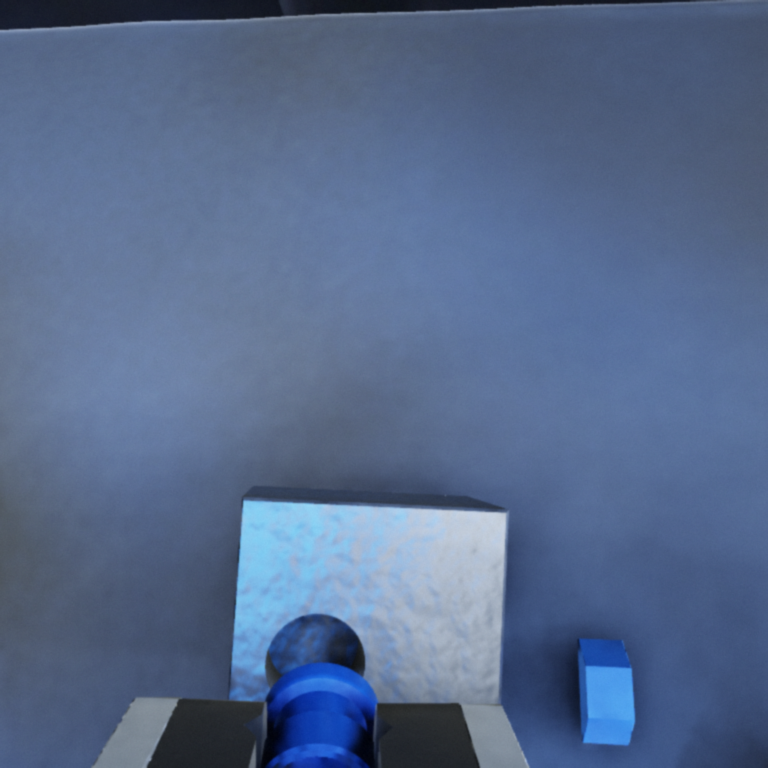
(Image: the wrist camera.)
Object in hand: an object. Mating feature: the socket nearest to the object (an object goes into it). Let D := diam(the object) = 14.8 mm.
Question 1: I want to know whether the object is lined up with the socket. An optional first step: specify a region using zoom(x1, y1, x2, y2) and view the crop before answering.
zoom(130, 448, 450, 768)
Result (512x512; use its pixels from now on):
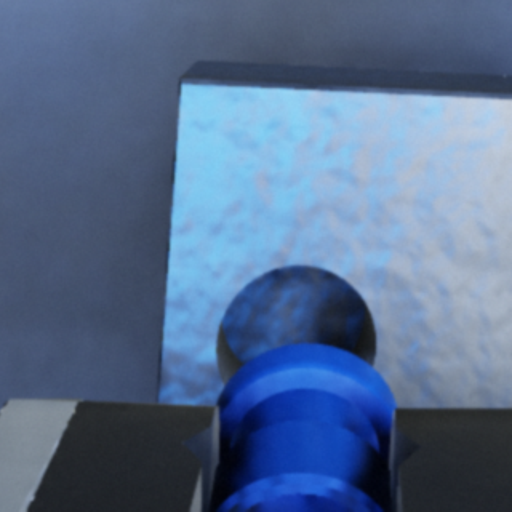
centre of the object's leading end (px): [306, 423]
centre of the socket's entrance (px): [296, 346]
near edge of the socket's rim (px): [289, 265]
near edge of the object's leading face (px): [297, 339]
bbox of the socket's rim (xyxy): [216, 265, 376, 427]
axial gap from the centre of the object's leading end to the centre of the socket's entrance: 25.6 mm
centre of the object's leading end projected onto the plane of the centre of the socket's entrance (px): [298, 330]

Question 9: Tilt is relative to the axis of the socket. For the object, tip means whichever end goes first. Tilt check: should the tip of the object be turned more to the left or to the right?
left

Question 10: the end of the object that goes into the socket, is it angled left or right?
right

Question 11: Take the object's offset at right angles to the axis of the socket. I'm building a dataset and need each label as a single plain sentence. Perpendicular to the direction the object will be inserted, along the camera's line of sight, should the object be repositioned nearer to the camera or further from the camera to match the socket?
It should be repositioned further from the camera.

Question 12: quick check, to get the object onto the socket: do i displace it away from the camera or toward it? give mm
away from the camera, 1.6 mm

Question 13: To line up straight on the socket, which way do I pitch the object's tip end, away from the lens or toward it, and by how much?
Away from the lens, 15°

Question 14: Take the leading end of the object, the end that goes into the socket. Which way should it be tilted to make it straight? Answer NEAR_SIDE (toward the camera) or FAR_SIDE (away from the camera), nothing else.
FAR_SIDE
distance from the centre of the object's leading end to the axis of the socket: 1.6 mm
